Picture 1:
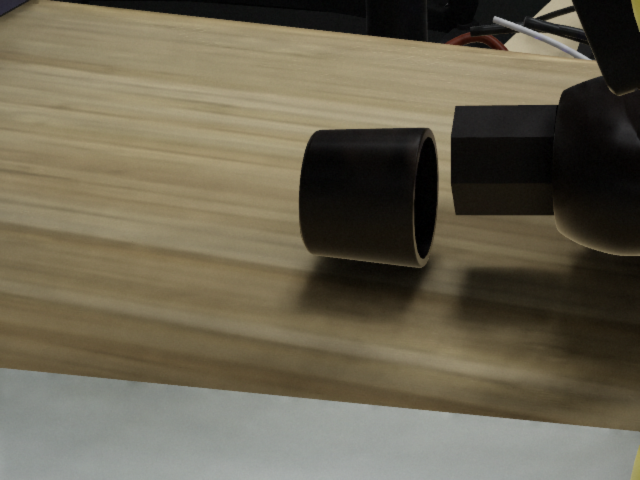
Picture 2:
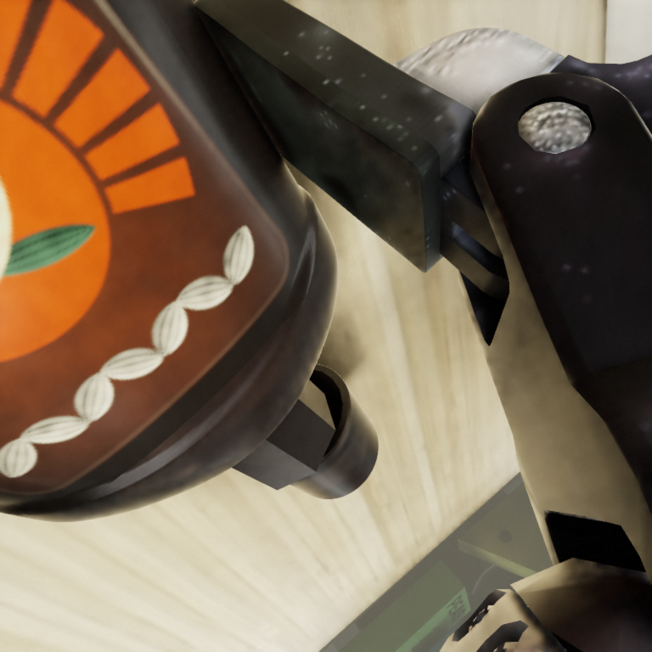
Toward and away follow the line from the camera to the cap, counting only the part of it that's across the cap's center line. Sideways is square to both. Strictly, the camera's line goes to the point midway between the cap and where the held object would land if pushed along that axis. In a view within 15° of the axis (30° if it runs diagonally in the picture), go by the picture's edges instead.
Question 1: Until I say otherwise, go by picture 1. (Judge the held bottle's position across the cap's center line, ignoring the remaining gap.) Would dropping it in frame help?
Yes

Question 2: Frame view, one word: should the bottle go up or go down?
down

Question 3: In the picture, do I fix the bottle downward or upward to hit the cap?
Fix it downward in the picture.

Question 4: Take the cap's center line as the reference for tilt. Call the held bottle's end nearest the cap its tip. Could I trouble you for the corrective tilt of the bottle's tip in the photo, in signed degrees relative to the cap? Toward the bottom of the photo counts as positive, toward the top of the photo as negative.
-3°
